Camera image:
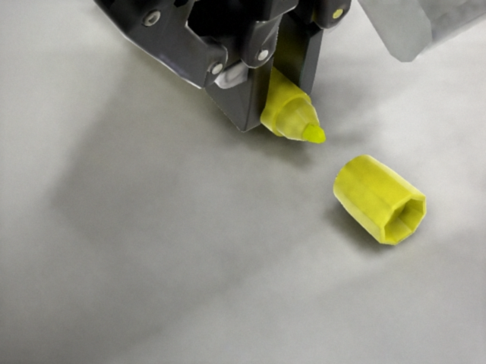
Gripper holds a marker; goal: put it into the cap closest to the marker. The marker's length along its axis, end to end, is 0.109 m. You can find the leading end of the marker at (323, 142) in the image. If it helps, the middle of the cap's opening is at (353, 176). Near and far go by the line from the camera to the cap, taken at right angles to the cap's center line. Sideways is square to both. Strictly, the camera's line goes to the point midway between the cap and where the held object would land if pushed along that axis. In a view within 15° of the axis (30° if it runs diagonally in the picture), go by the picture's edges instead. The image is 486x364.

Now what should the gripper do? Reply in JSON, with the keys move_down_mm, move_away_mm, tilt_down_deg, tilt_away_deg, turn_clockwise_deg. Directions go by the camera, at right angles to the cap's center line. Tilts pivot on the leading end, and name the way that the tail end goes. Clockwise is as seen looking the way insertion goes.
{"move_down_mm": 1.8, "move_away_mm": -0.7, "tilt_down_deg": -1, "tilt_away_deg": 2, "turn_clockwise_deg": 0}
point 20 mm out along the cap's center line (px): (312, 140)
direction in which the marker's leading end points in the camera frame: [0.62, 0.56, -0.55]
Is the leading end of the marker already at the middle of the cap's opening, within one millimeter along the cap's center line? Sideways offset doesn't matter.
no
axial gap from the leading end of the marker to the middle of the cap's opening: 0.0167 m
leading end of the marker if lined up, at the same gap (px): (318, 146)
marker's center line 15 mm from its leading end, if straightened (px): (293, 116)
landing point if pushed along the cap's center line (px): (358, 172)
